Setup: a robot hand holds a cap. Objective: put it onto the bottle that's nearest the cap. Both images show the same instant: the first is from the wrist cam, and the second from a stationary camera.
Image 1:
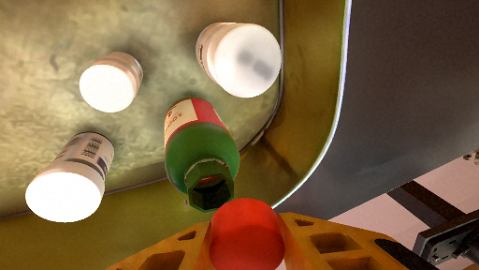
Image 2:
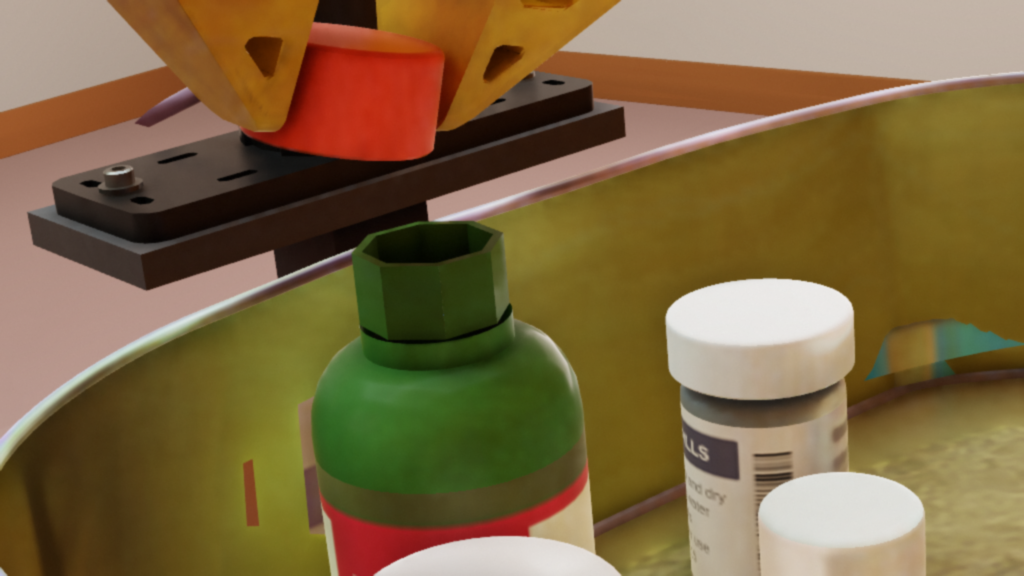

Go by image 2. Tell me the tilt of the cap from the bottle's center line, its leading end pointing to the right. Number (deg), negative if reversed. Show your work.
Leading end at (336, 139)
10 mm back along its center line: (344, 69)
If it were straight, that would be at (327, 70)
The difference has a component of 16.4 px to the right
At about 7.2 px/mm, that's 16.4 / 7.2 = 2.3 mm
Its back end leans asin(2.3 / 10) = 13° that way, so its leading end points to the left
So: -13

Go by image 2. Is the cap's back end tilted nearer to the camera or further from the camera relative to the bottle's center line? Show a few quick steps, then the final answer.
Leading end at (336, 139)
10 mm back along its center line: (344, 69)
If it were straight, that would be at (327, 70)
The difference has a component of 0.8 px further from the camera
At about 1.46 px/mm, that's 0.8 / 1.46 = 0.5 mm
Its back end leans asin(0.5 / 10) = 3° that way, so its leading end points nearer to the camera
So: further
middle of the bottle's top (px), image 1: (211, 193)
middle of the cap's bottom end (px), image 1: (244, 224)
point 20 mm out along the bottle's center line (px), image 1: (221, 228)
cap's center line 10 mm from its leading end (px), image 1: (246, 244)
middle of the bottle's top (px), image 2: (428, 242)
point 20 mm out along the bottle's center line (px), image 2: (413, 107)
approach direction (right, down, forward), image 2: [0.09, 0.94, 0.33]
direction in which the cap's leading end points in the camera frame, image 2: [-0.13, 0.96, 0.25]
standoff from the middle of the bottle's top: 16.7 mm
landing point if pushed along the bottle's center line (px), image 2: (351, 252)
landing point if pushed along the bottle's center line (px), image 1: (233, 197)
